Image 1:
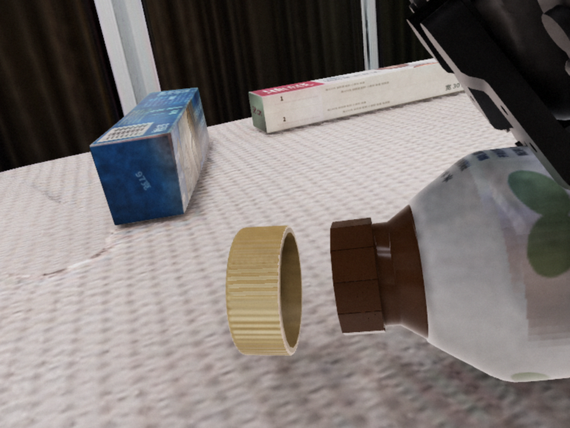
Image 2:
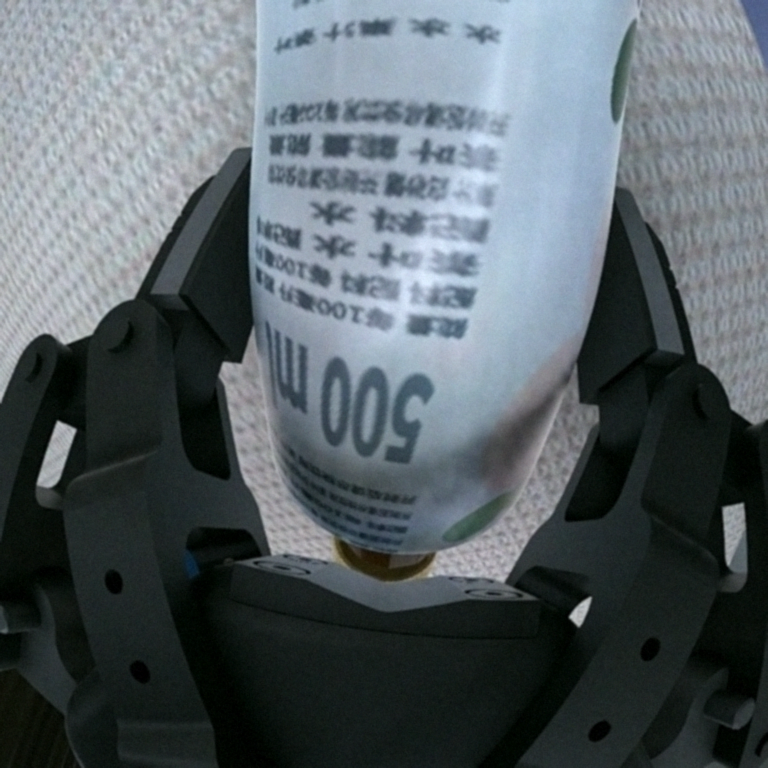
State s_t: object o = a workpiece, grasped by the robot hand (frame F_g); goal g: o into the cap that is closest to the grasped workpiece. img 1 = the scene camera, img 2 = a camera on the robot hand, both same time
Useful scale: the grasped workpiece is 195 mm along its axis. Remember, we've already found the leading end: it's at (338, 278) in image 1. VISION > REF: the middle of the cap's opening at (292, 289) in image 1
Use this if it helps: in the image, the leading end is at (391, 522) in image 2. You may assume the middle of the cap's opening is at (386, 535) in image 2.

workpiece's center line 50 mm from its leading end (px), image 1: (524, 259)
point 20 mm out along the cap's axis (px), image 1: (359, 287)
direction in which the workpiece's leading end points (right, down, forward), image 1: [-0.97, 0.13, 0.20]
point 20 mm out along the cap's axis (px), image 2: (392, 501)
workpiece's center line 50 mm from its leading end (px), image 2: (407, 405)
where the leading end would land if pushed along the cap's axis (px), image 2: (387, 544)
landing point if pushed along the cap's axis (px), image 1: (290, 279)
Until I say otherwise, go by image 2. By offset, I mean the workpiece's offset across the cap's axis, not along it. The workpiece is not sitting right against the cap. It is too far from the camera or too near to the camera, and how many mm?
Too near to the camera, by 3.8 mm.
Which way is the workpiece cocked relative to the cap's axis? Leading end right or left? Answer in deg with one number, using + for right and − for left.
1
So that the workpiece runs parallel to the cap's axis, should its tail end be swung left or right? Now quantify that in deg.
right, 1°
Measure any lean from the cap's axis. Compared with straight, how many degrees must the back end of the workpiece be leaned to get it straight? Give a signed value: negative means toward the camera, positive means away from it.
+4°
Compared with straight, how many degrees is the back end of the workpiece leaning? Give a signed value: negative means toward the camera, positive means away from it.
-4°
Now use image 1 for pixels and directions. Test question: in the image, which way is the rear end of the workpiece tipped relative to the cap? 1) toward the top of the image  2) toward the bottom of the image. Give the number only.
1
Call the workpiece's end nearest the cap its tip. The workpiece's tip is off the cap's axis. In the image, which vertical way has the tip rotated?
Down
